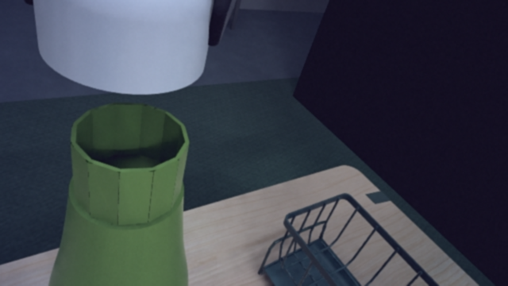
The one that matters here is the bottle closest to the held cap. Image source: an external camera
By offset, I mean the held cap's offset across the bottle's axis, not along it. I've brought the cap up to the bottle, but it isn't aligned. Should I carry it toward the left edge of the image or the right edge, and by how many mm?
The right edge, 2.5 mm
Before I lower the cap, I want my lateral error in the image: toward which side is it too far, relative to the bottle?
The left.
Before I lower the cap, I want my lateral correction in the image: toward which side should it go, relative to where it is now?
The right.
